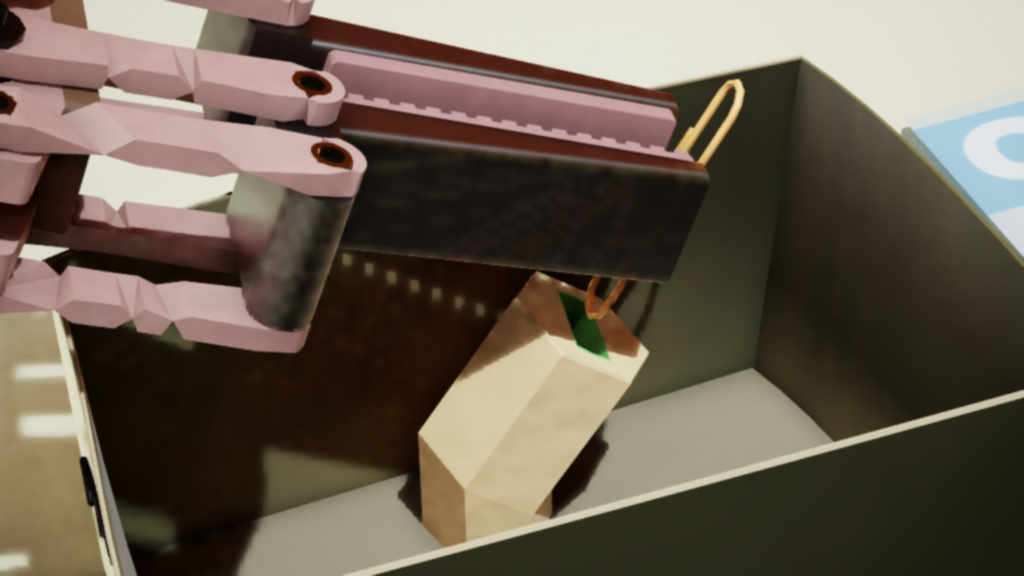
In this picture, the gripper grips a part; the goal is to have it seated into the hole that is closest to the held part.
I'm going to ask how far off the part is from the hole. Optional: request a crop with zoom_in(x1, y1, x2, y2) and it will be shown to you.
zoom_in(500, 240, 650, 390)
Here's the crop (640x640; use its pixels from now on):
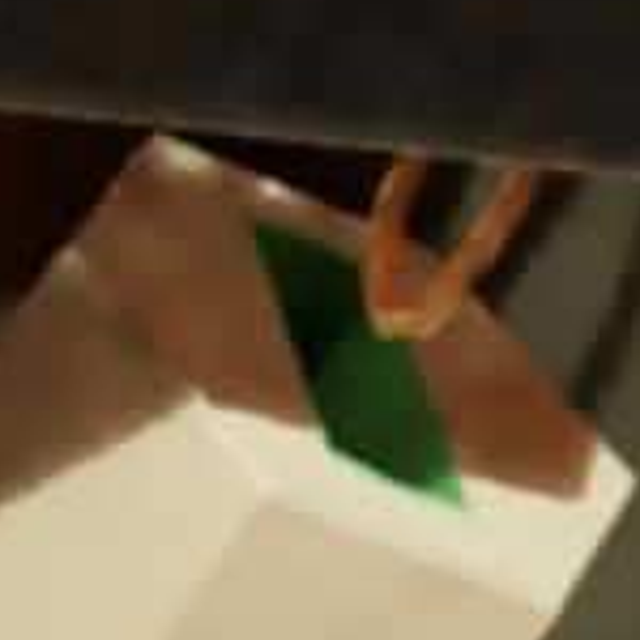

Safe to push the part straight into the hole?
No. Tilt the part's rear end 3° right and 2° away from the camera, pivoting on its leading end. Roll it 4° counterclockwise, as seen from its rear end. Shift the part 0.0033 m away from the camera. Then push it straight in.
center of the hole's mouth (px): (357, 363)
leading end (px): (374, 312)

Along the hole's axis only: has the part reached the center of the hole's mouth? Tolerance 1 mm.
no
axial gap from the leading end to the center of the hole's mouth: 0.0036 m
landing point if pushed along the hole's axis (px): (322, 382)
